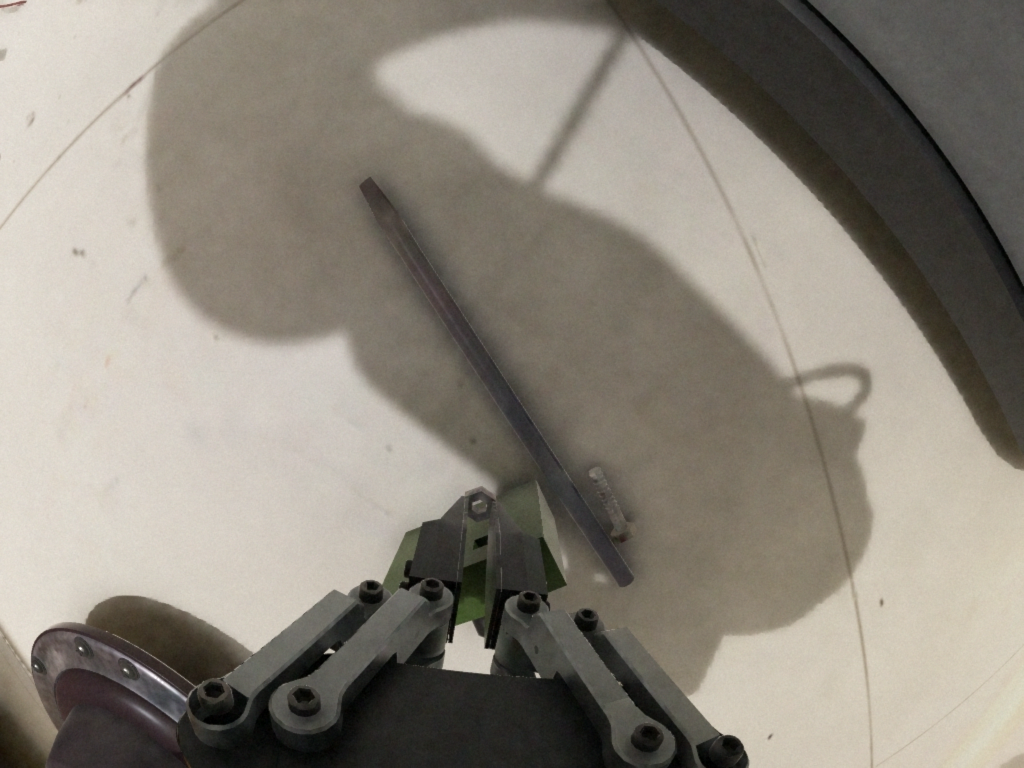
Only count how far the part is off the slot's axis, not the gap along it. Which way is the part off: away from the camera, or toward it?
away
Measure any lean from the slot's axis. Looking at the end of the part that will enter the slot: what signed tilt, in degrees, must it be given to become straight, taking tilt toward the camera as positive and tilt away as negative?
7°
